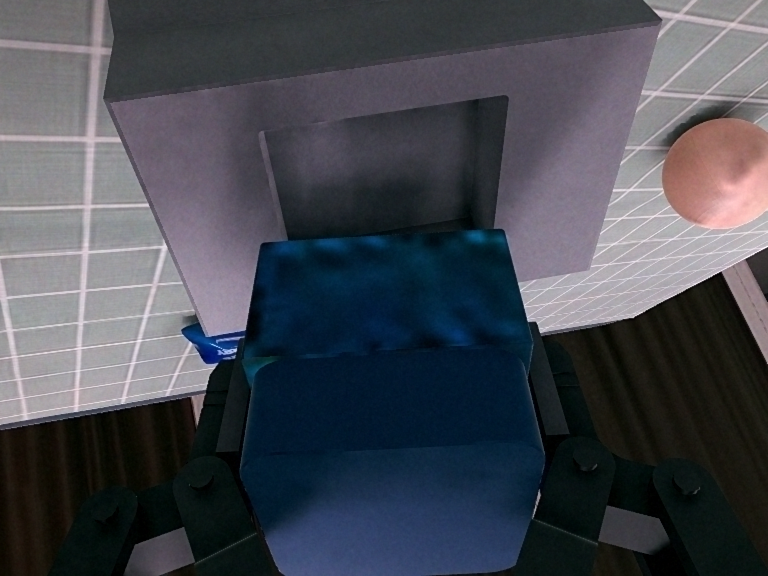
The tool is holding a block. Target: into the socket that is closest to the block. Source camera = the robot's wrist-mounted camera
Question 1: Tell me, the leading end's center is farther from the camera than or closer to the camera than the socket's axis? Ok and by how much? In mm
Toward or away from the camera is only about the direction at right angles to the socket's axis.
21 mm farther
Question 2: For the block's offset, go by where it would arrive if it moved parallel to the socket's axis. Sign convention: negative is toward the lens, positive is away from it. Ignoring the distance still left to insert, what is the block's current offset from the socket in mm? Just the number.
21
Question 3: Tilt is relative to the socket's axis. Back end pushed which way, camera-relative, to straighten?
Away from the camera.
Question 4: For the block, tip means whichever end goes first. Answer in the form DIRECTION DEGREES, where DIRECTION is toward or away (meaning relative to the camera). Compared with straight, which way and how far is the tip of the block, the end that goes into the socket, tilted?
away 6
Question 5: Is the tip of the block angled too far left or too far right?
Too far right
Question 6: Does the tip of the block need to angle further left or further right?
Further left
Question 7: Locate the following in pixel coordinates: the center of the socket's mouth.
(390, 208)
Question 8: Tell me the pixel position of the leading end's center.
(387, 318)
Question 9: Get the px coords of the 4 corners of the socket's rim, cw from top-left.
(256, 131), (509, 94), (489, 265), (296, 298)
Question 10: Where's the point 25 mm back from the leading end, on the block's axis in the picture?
(390, 388)
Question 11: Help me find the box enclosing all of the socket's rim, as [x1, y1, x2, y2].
[256, 94, 509, 298]
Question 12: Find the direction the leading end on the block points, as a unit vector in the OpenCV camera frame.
[-0.03, -0.70, 0.72]
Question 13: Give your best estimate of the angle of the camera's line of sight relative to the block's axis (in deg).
47
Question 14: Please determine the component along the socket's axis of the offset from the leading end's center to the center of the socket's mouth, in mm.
22
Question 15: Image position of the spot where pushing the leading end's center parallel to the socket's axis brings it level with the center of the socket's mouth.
(374, 263)
